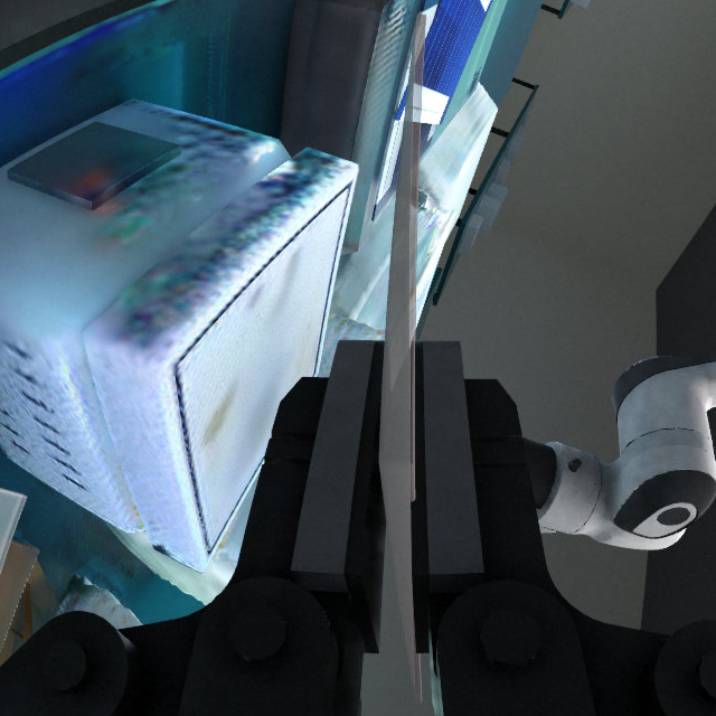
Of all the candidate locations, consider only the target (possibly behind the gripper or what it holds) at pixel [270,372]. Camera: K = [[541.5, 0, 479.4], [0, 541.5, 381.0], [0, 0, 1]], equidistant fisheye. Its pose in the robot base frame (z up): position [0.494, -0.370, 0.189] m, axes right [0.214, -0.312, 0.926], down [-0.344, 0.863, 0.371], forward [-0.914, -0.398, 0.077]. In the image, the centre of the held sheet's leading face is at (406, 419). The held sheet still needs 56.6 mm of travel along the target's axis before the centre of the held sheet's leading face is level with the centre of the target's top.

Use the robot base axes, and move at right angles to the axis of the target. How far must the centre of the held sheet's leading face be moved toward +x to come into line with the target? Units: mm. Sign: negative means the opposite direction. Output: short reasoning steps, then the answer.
Move toward the bottom of the picture ≈ 2.7 mm, along [-0.28, 0.96, 0.00]
Move away from the viewer ≈ 17.3 mm, along [-0.96, -0.28, 0.00]
x: 2.7 × -0.28 + 17.3 × -0.96 = -17.4 mm
Answer: -17.4
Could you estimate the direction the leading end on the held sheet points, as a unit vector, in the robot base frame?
[-0.10, 0.35, -0.93]
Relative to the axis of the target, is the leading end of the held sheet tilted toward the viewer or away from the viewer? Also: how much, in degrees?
0°
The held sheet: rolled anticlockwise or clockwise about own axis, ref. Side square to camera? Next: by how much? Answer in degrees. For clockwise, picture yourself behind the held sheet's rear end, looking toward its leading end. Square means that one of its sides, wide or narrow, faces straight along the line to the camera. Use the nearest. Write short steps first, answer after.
Across its leading end, its midline runs from (408, 668) to (409, 266)
Square to the camera, that would run from (411, 647) to (409, 192)
So it's rolled about 35° clockwise
Answer: clockwise, 35°
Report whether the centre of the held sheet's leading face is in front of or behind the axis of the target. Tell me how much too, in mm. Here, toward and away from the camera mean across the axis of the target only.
in front, 17.3 mm
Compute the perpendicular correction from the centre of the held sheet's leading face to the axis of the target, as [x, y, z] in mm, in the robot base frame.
[-17.4, -2.3, 0.0]
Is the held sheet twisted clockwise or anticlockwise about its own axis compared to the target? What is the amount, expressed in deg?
anticlockwise, 6°
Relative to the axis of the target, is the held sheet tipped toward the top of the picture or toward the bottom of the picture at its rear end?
up
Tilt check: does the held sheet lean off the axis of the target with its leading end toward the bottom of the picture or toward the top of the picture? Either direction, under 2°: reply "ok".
down
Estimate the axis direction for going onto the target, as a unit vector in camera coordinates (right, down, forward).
[-0.93, -0.37, -0.08]
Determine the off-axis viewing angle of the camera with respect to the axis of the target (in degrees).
73°
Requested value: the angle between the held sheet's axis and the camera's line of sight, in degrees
89°
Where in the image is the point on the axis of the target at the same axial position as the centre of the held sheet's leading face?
(404, 427)
